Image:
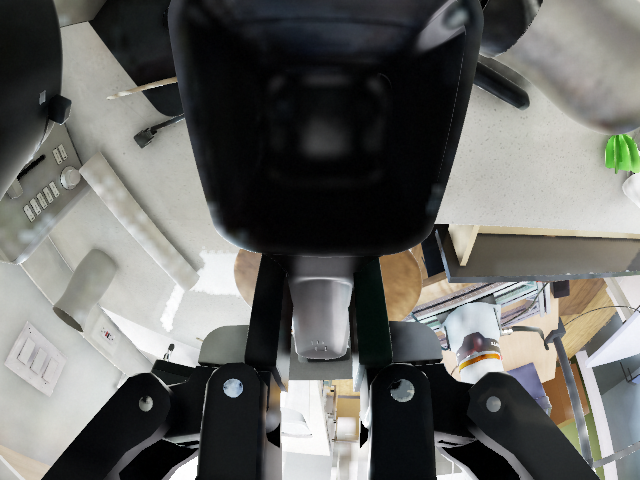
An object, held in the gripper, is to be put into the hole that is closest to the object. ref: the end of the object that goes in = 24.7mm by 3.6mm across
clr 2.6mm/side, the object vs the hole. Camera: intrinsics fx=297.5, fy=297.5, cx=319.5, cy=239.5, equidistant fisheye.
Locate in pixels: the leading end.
(320, 356)
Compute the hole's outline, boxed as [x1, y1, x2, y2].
[297, 344, 350, 362]
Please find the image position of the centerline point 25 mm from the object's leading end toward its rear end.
(321, 343)
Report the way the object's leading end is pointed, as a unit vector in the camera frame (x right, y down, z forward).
[-0.01, 0.59, 0.81]
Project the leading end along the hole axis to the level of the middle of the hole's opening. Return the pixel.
(324, 356)
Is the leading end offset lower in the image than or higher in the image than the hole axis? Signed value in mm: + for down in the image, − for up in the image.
1.3
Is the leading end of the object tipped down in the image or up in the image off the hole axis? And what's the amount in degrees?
14 deg down
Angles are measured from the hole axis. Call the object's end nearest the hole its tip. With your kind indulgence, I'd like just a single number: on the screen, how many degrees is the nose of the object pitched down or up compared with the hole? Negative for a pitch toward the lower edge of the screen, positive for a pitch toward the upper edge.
-14°
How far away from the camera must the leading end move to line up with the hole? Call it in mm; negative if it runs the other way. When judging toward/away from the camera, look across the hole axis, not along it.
0.8
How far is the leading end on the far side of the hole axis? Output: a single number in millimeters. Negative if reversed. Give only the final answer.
-0.8
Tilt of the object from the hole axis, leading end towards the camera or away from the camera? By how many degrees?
15 deg away
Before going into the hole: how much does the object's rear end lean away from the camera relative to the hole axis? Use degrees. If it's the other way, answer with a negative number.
-15
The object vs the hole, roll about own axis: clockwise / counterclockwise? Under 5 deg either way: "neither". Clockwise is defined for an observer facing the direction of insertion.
neither
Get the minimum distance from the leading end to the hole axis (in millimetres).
1.6
